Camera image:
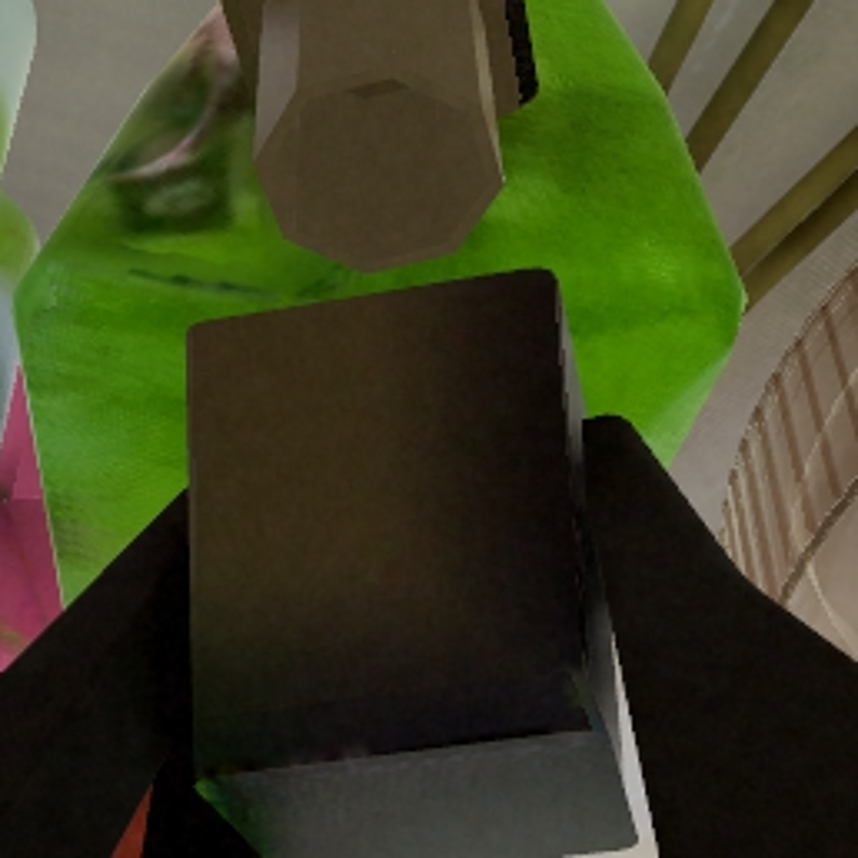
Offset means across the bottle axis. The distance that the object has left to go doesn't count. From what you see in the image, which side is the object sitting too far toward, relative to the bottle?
The right

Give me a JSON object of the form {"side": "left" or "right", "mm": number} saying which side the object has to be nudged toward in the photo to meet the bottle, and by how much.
{"side": "left", "mm": 2}

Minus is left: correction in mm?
-2 mm

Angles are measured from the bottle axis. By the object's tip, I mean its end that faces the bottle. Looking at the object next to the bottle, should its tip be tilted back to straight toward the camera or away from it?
Its tip should be tilted back away from the camera.

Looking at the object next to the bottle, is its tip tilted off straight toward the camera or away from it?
Its tip is tilted off toward the camera.
